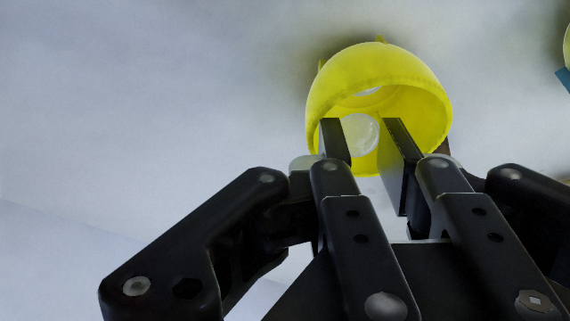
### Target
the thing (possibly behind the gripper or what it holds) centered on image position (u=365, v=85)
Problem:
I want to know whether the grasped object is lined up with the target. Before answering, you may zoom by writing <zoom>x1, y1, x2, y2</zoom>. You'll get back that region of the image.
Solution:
<zoom>270, 30, 410, 170</zoom>
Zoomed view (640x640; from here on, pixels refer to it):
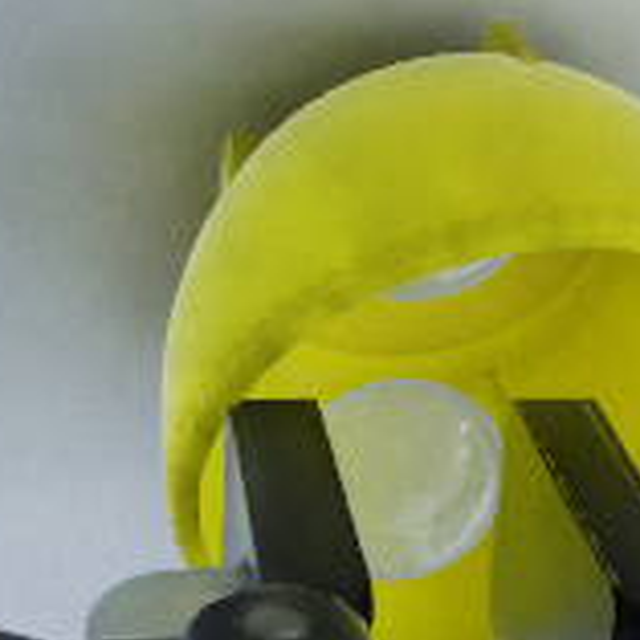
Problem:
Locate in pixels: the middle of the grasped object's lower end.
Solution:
(389, 464)
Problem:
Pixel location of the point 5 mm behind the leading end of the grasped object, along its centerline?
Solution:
(398, 499)
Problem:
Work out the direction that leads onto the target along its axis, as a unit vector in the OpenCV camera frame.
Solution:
[-0.09, -0.78, 0.61]
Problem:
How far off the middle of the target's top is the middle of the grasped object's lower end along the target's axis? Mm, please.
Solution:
24 mm
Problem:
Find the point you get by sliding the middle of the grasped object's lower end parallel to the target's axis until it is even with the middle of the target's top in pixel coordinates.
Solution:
(341, 273)
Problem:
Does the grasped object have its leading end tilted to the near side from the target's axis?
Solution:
No
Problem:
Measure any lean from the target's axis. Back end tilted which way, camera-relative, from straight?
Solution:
Toward the camera.
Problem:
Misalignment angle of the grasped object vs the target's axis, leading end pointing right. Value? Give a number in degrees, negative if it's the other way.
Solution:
0.1
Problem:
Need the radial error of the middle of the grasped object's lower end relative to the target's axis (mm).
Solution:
9 mm
